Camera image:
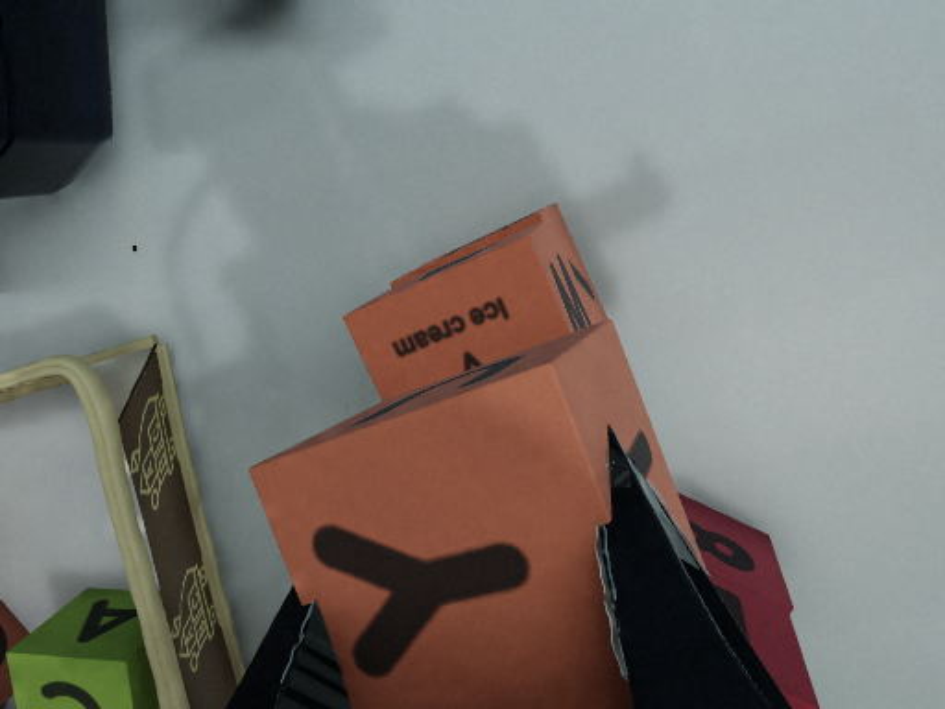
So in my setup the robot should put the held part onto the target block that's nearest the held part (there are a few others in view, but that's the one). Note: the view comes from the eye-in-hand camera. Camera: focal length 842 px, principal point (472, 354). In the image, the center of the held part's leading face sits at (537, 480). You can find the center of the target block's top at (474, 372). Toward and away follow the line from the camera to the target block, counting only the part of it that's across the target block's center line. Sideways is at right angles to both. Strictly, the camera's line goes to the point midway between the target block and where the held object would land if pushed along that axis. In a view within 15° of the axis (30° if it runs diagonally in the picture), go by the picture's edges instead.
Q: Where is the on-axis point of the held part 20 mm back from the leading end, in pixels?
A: (509, 514)
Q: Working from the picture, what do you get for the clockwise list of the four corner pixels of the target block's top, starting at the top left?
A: (340, 316), (529, 233), (613, 430), (426, 497)
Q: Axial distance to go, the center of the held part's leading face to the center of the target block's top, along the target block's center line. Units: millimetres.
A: 37.5 mm
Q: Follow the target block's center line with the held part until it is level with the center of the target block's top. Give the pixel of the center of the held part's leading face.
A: (555, 420)
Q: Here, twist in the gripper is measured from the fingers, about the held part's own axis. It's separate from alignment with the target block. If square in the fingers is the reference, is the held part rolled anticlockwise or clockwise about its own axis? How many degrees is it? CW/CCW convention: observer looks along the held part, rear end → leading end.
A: 0°
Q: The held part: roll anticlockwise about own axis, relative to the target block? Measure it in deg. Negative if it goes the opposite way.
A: -1
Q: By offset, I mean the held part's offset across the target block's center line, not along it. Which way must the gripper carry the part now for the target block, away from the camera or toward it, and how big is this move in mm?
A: Toward the camera, 1.7 mm.
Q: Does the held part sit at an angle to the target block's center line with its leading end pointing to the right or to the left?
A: right
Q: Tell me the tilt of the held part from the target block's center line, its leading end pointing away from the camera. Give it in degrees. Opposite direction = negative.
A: 1
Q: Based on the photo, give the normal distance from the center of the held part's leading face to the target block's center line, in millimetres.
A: 22.1
